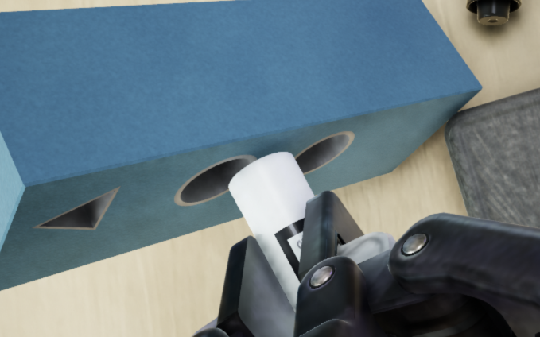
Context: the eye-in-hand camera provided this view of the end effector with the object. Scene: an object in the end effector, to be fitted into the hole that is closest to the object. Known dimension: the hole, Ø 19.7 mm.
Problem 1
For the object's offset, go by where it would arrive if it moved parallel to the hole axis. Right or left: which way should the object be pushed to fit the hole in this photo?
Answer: It should be pushed to the left.

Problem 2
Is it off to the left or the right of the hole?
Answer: right

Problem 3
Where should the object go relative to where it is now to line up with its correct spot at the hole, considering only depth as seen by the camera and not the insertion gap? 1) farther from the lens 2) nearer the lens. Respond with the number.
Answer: 2

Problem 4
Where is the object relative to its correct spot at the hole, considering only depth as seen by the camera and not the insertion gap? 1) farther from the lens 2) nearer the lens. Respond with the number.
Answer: 1

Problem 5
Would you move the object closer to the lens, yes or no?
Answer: Yes
